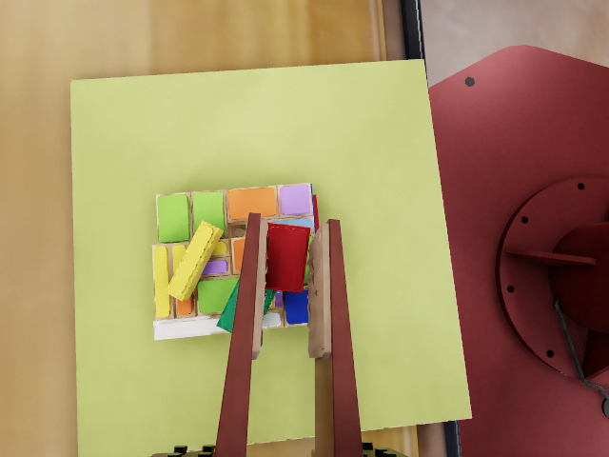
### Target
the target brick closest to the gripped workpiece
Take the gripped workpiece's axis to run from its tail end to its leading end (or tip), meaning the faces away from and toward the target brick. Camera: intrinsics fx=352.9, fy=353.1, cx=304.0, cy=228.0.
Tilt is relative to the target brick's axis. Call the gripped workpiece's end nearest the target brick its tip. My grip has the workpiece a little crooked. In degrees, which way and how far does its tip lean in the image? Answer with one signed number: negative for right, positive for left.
6°
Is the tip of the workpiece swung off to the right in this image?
No.
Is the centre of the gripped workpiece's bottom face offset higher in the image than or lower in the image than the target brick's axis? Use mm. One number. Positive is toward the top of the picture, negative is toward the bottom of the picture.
+17
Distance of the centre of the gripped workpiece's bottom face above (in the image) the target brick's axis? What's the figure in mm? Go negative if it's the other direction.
+17
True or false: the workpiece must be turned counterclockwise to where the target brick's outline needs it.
False
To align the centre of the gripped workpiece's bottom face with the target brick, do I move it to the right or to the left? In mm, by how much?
left, 12 mm
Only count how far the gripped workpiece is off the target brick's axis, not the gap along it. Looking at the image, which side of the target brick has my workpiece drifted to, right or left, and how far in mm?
Right, 12 mm
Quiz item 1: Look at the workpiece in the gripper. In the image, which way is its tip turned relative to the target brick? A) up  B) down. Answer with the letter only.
A
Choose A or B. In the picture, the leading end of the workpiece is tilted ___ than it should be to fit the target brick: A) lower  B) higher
B
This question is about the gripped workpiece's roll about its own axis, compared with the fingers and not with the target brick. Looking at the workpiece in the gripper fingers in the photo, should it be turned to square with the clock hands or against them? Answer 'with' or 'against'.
against
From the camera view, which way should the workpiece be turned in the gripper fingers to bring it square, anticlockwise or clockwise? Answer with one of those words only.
anticlockwise
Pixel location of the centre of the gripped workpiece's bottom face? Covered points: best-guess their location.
(282, 254)
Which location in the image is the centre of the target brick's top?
(251, 297)
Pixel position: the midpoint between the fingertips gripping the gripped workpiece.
(290, 233)
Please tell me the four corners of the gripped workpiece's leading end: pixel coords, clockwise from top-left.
(266, 221), (306, 226), (299, 286), (258, 283)
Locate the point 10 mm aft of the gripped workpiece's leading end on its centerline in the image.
(285, 258)
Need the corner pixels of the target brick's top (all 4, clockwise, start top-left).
(252, 255), (283, 270), (250, 340), (218, 325)
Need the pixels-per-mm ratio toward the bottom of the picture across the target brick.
2.6
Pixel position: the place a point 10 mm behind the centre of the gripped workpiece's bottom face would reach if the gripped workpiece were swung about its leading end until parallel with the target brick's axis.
(282, 253)
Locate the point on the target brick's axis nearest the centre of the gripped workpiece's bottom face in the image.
(250, 298)
